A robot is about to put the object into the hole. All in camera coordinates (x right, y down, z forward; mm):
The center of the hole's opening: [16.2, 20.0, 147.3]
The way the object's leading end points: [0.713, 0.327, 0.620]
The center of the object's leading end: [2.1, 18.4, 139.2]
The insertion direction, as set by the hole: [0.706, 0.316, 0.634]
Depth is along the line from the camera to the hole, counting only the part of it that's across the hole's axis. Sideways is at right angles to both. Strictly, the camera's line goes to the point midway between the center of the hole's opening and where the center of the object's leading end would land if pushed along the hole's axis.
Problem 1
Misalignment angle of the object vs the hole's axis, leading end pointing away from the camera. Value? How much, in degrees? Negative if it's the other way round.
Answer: -0.9

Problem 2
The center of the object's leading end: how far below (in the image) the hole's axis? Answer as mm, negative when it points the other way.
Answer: 4.0

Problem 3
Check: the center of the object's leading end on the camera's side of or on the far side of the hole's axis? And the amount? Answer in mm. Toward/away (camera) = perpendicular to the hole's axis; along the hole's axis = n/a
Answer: Far side, 2.9 mm

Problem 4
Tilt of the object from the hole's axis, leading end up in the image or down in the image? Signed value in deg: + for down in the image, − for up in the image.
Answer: 0.6
